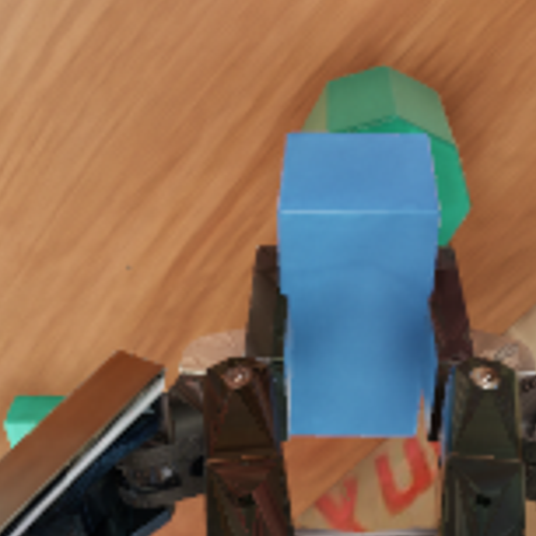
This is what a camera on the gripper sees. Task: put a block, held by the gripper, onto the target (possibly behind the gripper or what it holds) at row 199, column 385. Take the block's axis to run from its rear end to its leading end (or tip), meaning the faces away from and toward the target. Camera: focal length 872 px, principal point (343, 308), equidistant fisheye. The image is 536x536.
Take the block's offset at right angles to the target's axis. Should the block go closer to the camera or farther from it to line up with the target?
Closer
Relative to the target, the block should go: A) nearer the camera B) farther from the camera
A
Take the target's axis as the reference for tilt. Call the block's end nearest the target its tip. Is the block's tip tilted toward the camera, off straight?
Yes.
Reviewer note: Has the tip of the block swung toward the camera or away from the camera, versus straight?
The tip has swung 8° toward the camera.
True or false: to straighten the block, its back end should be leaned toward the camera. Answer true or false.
true
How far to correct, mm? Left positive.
-7.8 mm
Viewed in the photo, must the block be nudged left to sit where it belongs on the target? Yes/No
No
